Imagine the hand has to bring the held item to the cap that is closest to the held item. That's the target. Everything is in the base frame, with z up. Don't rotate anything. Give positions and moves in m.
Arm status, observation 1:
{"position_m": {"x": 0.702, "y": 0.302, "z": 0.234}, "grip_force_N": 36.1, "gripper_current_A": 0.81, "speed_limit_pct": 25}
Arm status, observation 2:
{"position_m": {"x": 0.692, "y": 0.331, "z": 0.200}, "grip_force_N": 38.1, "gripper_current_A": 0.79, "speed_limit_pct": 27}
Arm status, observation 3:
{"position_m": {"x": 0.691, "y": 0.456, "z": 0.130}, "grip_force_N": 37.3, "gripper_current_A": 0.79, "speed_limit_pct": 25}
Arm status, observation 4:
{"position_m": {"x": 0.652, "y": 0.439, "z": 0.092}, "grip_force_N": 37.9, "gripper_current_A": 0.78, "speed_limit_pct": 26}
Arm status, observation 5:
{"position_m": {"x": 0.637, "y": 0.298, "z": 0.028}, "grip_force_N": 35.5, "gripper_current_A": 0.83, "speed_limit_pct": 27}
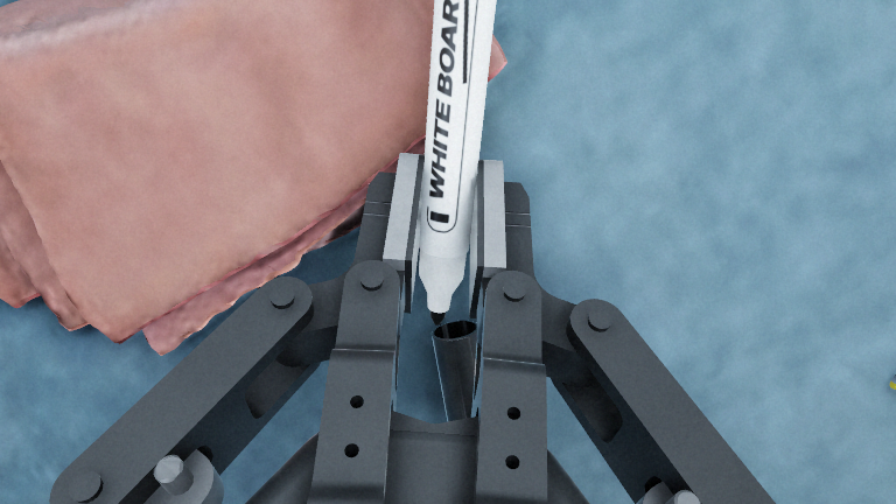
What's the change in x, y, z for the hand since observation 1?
{"x": -0.065, "y": -0.004, "z": -0.206}

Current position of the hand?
{"x": 0.637, "y": 0.298, "z": 0.028}
